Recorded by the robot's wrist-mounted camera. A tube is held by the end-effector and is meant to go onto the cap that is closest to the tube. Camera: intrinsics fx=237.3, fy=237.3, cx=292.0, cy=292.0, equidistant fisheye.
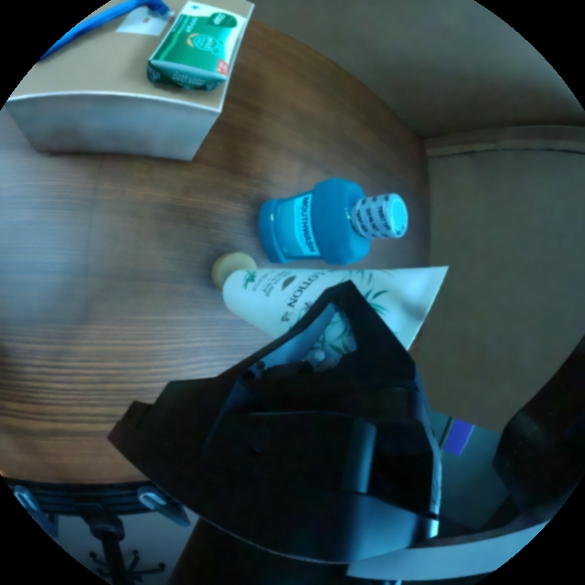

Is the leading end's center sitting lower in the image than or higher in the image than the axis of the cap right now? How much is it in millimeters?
16.7 mm lower
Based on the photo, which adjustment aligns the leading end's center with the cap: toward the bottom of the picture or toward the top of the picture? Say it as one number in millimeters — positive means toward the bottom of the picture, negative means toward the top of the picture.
-16.7
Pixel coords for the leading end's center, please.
[244, 292]
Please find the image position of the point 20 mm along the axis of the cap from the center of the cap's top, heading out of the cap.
[247, 275]
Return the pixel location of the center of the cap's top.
[239, 274]
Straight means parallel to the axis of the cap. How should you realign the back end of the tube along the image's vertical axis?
Tilt it down
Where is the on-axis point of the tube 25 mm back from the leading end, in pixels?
[254, 294]
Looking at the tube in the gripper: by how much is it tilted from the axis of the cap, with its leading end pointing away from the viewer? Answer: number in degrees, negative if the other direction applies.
4
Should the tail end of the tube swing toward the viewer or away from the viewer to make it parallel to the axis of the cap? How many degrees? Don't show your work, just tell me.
4° away
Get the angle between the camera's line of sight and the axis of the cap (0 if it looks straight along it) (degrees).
24
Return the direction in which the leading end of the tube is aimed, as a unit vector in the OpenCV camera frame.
[-0.54, -0.08, 0.84]
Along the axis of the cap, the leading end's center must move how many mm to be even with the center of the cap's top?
Unclear at this size: probably 0 to 14 mm. A closer look would settle it.
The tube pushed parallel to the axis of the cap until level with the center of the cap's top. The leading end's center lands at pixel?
[241, 291]
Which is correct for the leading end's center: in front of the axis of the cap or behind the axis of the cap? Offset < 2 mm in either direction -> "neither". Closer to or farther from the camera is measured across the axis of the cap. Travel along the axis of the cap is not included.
Behind
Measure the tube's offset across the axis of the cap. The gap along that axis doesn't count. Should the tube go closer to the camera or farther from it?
Closer
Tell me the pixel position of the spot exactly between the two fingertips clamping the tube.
[351, 309]
